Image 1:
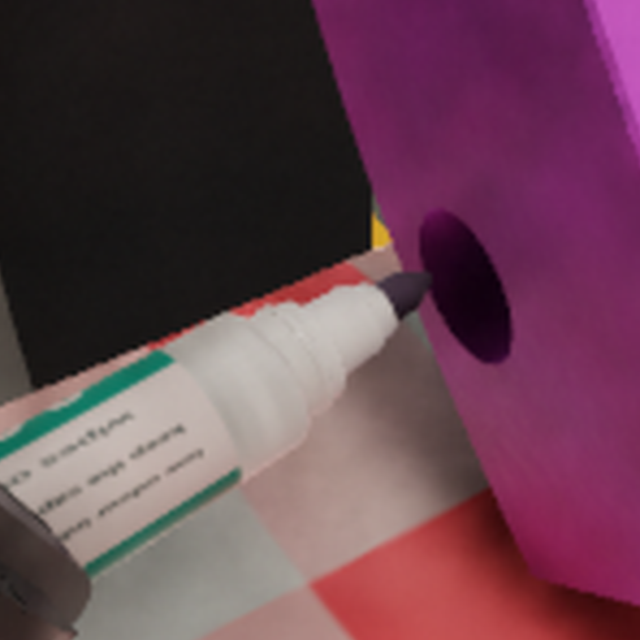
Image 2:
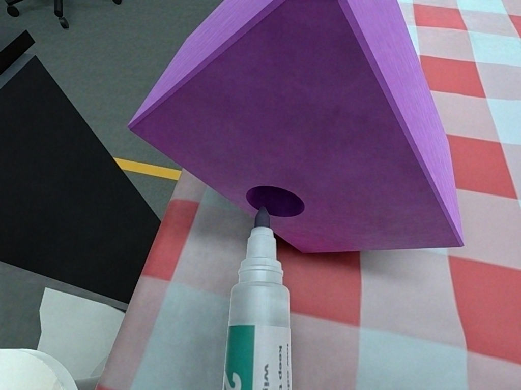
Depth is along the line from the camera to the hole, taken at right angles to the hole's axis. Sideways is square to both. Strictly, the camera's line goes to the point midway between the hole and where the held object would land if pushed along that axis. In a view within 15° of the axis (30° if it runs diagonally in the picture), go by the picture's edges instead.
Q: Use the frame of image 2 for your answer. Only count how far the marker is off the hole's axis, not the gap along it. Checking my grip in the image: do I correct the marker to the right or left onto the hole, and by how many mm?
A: Right, 3.5 mm

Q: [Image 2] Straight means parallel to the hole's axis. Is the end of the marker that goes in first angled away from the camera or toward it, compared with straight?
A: away

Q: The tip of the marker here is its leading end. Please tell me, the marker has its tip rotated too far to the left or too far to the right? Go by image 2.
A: Too far to the left.

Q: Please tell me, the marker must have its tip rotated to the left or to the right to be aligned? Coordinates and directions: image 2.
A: To the right.

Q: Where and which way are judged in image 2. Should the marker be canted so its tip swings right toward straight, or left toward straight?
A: Right
